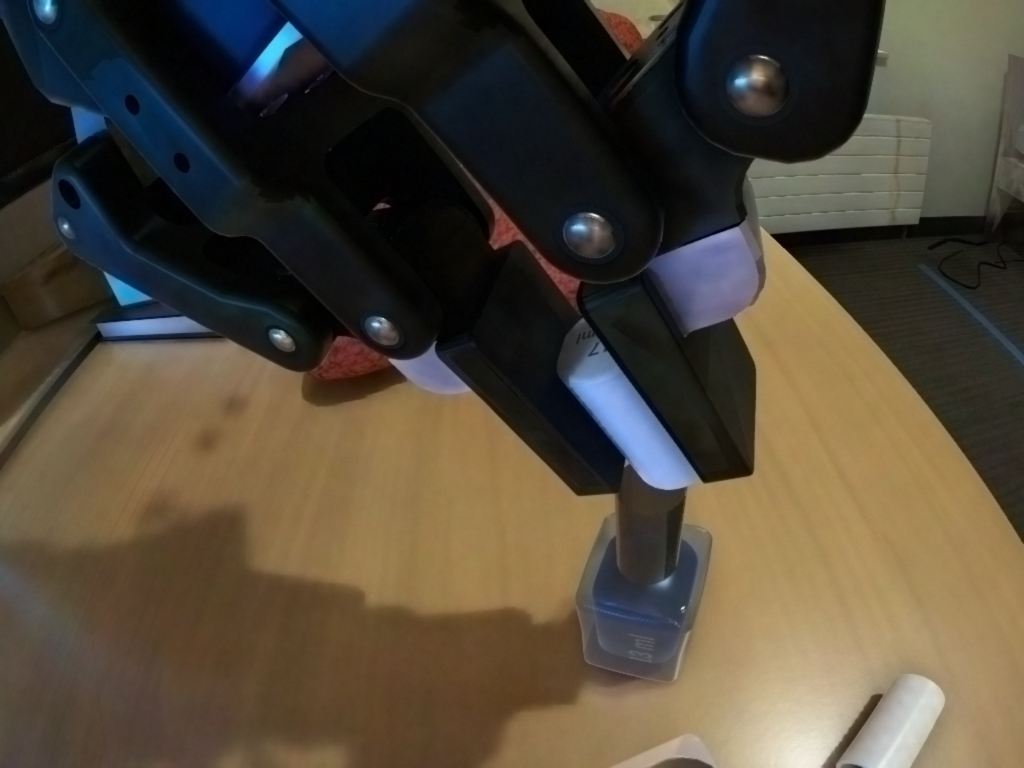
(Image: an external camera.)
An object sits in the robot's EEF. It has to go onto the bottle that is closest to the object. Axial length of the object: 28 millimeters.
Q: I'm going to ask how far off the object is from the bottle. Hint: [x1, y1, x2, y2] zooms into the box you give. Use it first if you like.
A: [570, 310, 810, 550]
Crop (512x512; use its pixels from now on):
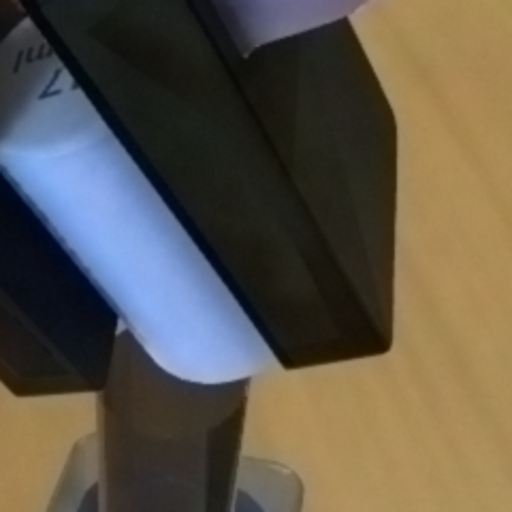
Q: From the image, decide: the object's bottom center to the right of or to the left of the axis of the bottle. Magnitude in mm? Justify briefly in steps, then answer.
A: Bottom at x=236, y=291, bottle at x=172, y=373
Gap along the axis ≈ 7.0 mm
Pushed straight on, it lands at x=231, y=348
Its miss has a component of 57.9 px to the right
Scale that way ≈ 11.77 px/mm
Offset = 57.9 / 11.77 = 4.9 mm
Answer: 4.9 mm right
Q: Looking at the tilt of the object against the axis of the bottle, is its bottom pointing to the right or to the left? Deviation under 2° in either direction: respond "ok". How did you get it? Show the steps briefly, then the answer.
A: Bottom at x=236, y=291
10 mm back along its center line: x=184, y=217
If it were straight, that would be at x=242, y=198
The difference has a component of 56.7 px to the left
At about 13.26 px/mm, that's 56.7 / 13.26 = 4.3 mm
Its top leans asin(4.3 / 10) = 25° that way, so its bottom points to the right
Answer: right
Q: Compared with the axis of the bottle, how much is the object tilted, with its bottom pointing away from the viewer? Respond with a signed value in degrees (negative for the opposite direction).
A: 7
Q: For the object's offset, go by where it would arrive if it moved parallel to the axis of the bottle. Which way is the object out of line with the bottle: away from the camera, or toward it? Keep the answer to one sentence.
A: It is out of line away from the camera.
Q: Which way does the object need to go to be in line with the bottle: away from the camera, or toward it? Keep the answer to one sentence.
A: It needs to go toward the camera.
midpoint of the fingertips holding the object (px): x=209, y=271
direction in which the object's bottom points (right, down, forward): [0.59, 0.63, 0.51]
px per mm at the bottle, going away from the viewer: 9.3
